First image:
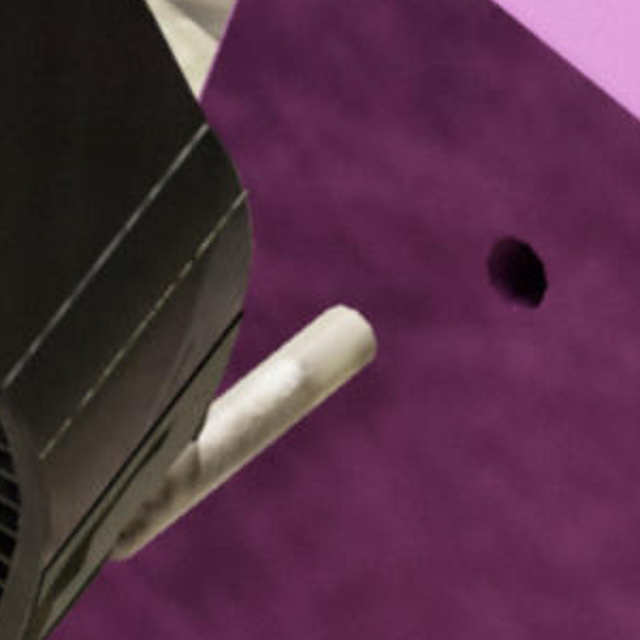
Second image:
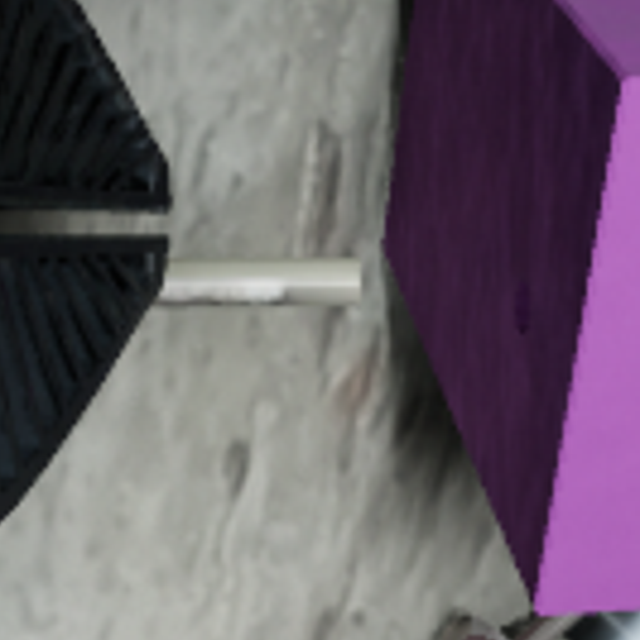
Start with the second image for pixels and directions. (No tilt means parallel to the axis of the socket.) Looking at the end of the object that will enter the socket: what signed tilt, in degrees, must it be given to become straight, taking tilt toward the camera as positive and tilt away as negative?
-11°
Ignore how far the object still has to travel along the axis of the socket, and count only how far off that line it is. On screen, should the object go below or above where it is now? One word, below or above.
below
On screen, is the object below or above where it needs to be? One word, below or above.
above
